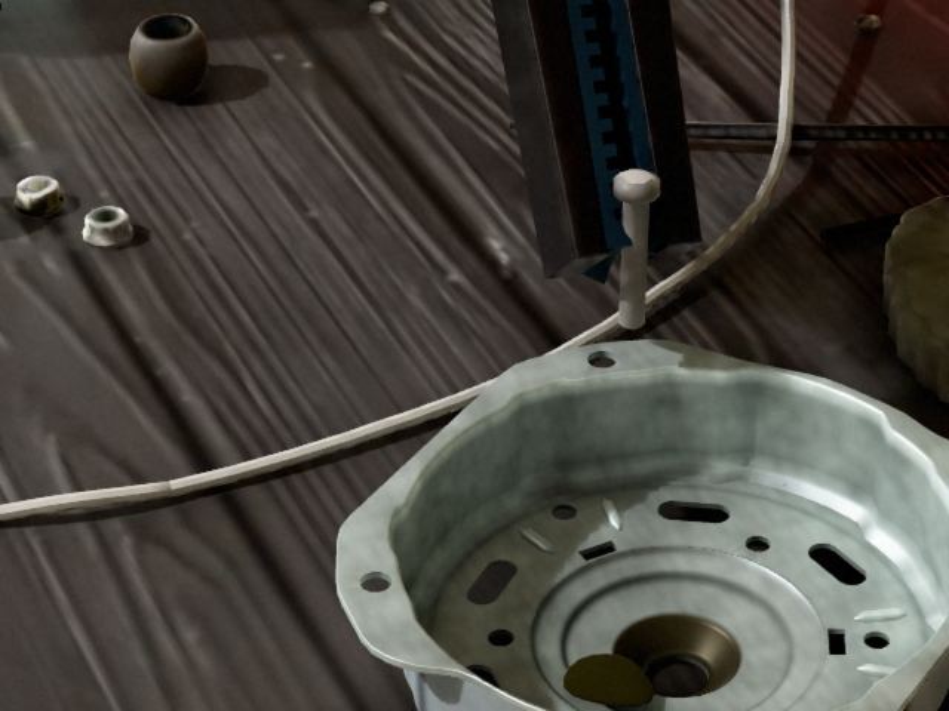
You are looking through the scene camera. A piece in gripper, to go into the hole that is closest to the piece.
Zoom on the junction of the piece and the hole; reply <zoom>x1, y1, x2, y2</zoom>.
<zoom>490, 120, 770, 400</zoom>
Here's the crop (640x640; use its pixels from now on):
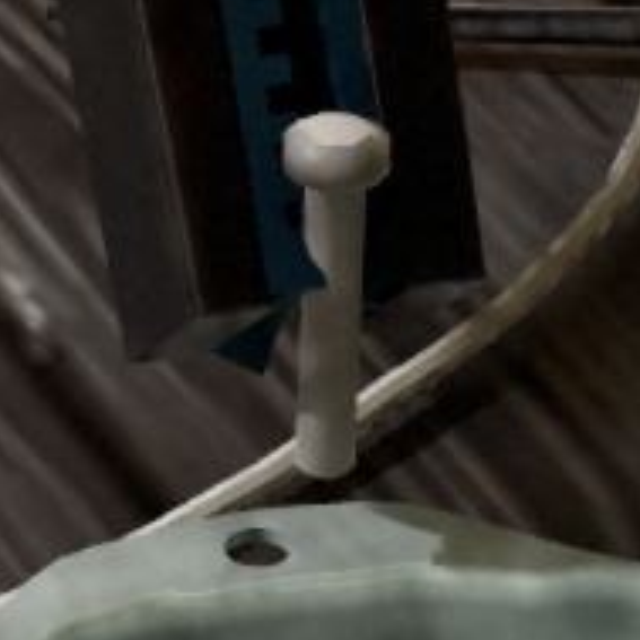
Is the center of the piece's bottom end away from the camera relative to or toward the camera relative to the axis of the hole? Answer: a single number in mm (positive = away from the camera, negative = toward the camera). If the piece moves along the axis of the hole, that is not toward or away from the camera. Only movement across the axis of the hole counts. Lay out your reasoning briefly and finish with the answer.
Bottom at (324, 466), hole at (258, 547)
Gap along the axis ≈ 8.2 mm
Pushed straight in, it lands at (322, 563)
Its miss has a component of 14.5 px toward the camera
Scale that way ≈ 8.41 px/mm
Offset = 14.5 / 8.41 = 1.7 mm
=> -1.7
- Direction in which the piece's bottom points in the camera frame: [0.00, 0.81, 0.58]
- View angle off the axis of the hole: 54°
